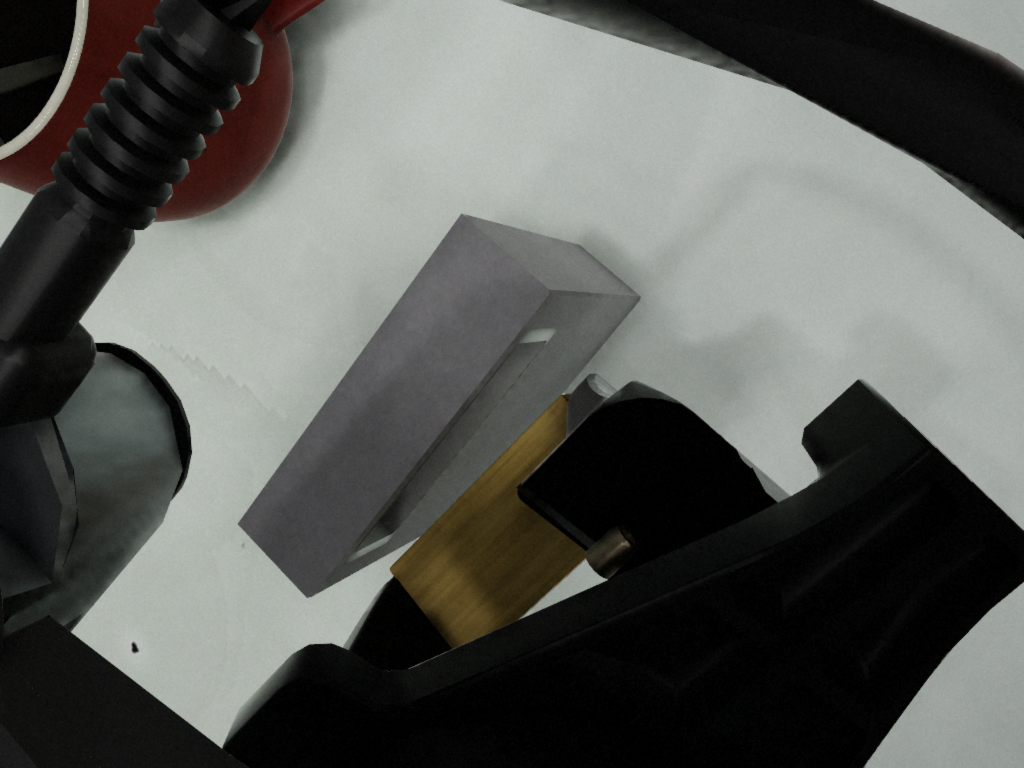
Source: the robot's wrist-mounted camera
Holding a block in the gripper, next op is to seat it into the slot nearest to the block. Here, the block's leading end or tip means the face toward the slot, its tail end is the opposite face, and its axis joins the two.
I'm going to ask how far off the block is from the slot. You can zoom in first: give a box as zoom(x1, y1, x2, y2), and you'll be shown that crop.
zoom(200, 200, 610, 610)
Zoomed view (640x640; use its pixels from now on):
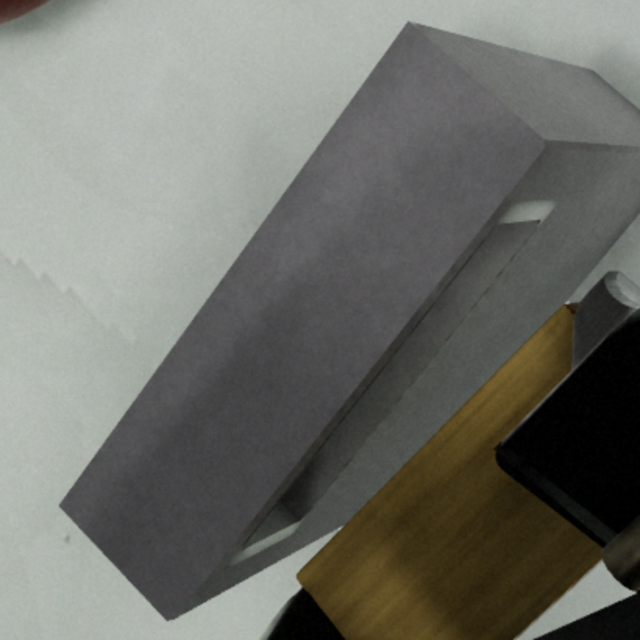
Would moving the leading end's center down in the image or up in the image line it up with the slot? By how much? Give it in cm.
0.0 cm
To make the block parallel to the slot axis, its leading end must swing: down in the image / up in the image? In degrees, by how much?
5° down
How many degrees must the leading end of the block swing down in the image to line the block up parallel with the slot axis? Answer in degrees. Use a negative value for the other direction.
5
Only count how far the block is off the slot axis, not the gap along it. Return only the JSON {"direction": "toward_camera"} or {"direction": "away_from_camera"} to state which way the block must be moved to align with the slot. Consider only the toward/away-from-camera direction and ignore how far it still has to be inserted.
{"direction": "toward_camera"}
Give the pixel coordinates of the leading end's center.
[442, 437]
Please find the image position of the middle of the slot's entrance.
[390, 385]
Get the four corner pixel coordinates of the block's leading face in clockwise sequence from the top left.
[563, 301], [596, 295], [340, 552], [291, 577]
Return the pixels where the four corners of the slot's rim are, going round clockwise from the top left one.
[498, 223], [542, 219], [301, 519], [239, 551]
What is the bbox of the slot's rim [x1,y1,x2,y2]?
[239, 219, 542, 551]
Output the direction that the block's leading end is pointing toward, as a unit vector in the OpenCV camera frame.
[-0.65, -0.72, 0.22]
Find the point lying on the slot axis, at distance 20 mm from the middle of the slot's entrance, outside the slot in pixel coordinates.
[492, 482]
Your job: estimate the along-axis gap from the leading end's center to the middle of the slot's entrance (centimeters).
1.0
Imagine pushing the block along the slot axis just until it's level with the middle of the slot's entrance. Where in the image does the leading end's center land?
[392, 389]
